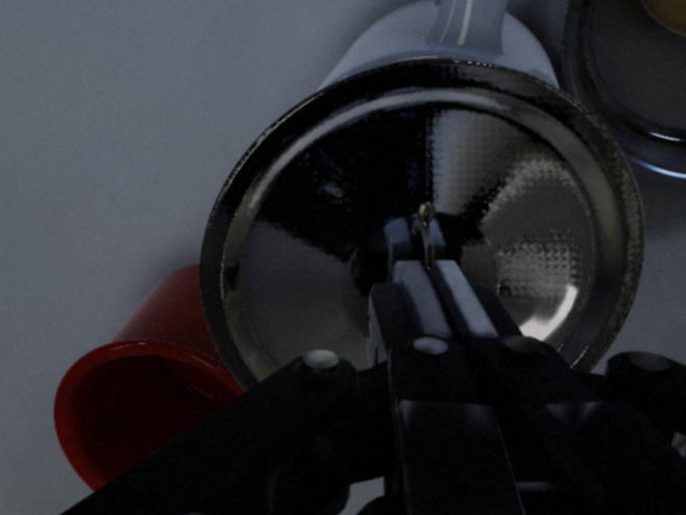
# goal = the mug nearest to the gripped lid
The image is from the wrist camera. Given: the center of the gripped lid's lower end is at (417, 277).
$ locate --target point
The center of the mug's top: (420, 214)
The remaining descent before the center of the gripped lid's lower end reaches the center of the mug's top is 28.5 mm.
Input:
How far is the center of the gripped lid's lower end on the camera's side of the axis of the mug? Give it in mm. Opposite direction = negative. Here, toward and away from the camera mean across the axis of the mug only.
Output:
-4
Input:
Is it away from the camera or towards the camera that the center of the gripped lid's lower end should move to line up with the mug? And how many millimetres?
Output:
towards, 4 mm
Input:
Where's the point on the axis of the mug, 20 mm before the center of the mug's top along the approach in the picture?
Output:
(413, 245)
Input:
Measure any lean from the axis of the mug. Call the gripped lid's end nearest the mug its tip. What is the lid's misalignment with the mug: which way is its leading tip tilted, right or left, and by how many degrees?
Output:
Left, 14 degrees
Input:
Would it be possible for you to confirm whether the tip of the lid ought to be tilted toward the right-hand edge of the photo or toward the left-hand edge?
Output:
It ought to be tilted toward the right-hand edge.
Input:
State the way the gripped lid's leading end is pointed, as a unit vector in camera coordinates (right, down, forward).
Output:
[0.01, -0.50, 0.87]
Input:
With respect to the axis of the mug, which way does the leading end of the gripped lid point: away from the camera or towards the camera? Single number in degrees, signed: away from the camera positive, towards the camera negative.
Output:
+1
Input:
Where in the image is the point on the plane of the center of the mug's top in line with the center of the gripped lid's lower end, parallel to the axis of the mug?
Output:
(425, 228)
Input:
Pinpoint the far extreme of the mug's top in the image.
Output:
(396, 344)
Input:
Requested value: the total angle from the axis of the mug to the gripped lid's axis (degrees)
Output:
14°
